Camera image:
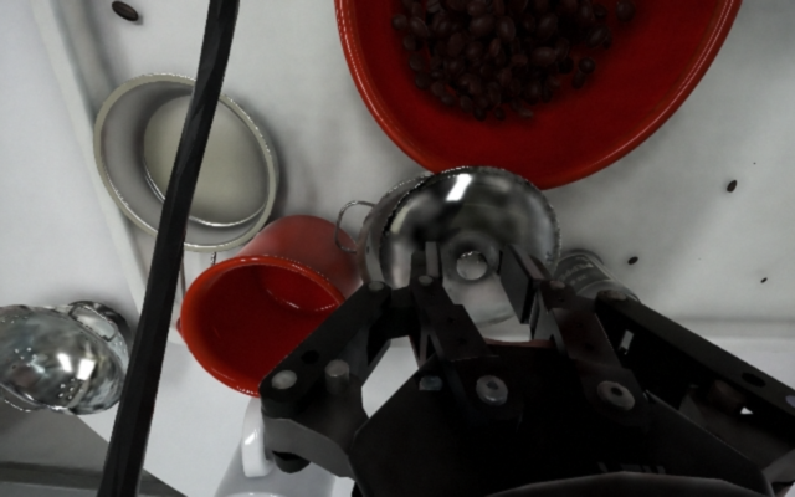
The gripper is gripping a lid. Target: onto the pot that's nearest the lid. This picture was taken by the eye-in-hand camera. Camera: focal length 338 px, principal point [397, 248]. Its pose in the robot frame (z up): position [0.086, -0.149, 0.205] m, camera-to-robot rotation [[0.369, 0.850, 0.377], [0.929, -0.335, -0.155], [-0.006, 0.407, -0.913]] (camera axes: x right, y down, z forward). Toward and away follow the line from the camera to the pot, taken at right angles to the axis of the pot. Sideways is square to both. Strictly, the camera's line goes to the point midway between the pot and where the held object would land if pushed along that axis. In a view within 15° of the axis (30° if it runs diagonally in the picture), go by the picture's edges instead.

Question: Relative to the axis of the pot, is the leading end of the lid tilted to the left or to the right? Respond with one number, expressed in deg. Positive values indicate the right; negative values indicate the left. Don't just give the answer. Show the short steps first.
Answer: Leading end at [468, 256]
10 mm back along its center line: [471, 264]
If it were straight, that would be at [472, 264]
The difference has a component of 0.5 px to the left
At about 2.06 px/mm, that's 0.5 / 2.06 = 0.2 mm
Its tail end leans asin(0.2 / 10) = 1° that way, so its leading end points to the right
Answer: +1

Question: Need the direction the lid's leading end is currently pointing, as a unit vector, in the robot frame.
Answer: [0.00, 0.03, -1.00]

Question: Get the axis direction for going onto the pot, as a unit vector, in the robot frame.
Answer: [0.00, 0.00, -1.00]

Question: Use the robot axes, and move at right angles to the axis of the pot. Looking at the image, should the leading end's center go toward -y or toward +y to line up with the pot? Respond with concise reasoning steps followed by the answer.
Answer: Move to the right ≈ -15.1 mm, along [0.02, 1.00, 0.00]
Move away from the viewer ≈ 6.0 mm, along [1.00, -0.02, 0.00]
y: -15.1 × 1.0 + 6.0 × -0.02 = -15.2 mm
Answer: -y

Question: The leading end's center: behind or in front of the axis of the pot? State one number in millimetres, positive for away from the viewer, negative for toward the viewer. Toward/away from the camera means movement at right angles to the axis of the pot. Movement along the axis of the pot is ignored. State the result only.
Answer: -6.0

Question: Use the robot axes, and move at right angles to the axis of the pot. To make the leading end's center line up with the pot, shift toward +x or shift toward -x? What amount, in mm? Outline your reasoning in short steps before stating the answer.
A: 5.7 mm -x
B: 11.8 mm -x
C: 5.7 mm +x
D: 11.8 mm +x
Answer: Move to the right ≈ -15.1 mm, along [0.02, 1.00, 0.00]
Move away from the viewer ≈ 6.0 mm, along [1.00, -0.02, 0.00]
x: -15.1 × 0.02 + 6.0 × 1.0 = 5.7 mm
Answer: C

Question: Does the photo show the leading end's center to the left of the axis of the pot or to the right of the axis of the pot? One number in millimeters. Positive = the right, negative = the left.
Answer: +15.1

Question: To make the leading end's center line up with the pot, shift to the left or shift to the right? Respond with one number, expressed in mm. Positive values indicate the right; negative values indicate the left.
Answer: -15.1

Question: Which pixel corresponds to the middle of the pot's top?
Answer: [439, 256]

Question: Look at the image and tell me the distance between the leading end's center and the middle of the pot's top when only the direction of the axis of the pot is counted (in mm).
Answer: 21.8 mm

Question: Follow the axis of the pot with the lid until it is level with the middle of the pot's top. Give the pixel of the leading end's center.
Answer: [461, 239]
